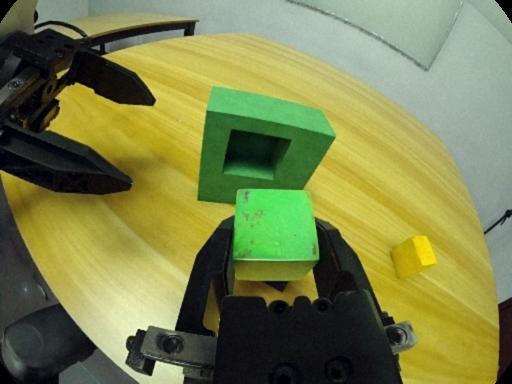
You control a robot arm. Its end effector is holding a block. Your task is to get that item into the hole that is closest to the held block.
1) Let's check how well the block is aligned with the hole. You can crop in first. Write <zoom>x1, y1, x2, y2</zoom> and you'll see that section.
<zoom>130, 30, 400, 300</zoom>
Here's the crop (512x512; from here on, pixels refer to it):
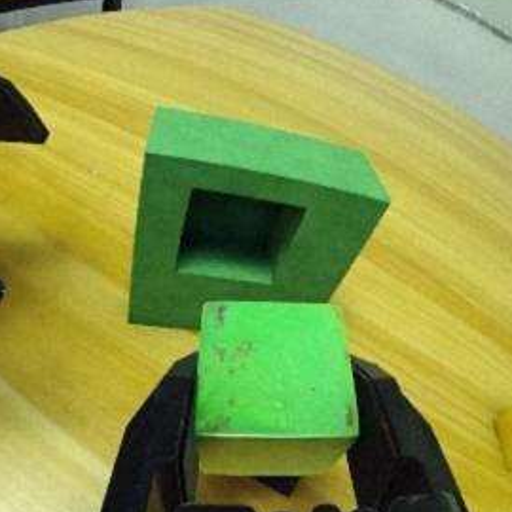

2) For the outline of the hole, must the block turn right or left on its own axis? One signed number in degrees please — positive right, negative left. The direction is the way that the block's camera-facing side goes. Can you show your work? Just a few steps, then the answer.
Across its leading end, its midline runs from (205, 337) to (328, 340)
Matched to the hole, that would run from (206, 329) to (324, 347)
So it's rolled about 13° left
So: 13

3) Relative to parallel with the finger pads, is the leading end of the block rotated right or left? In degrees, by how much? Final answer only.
0°

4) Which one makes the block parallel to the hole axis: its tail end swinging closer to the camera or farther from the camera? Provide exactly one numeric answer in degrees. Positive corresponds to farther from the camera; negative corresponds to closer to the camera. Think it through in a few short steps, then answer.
Leading end at (267, 338)
30 mm back along its center line: (270, 428)
If it were straight, that would be at (278, 427)
The difference has a component of 0.9 px farther from the camera
At about 1.25 px/mm, that's 0.9 / 1.25 = 0.7 mm
Its tail end leans asin(0.7 / 30) = 1° that way, so its leading end points closer to the camera
So: -1

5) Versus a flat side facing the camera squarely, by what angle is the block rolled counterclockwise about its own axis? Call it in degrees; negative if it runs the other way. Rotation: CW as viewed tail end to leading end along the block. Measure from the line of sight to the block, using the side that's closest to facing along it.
-6
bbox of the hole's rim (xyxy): [173, 187, 308, 284]
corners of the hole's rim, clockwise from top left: (191, 187), (308, 208), (272, 284), (173, 271)
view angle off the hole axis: 42°
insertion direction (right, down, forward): [-0.06, -0.78, 0.62]
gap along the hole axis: 48.0 mm
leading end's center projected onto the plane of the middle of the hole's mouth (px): (254, 237)
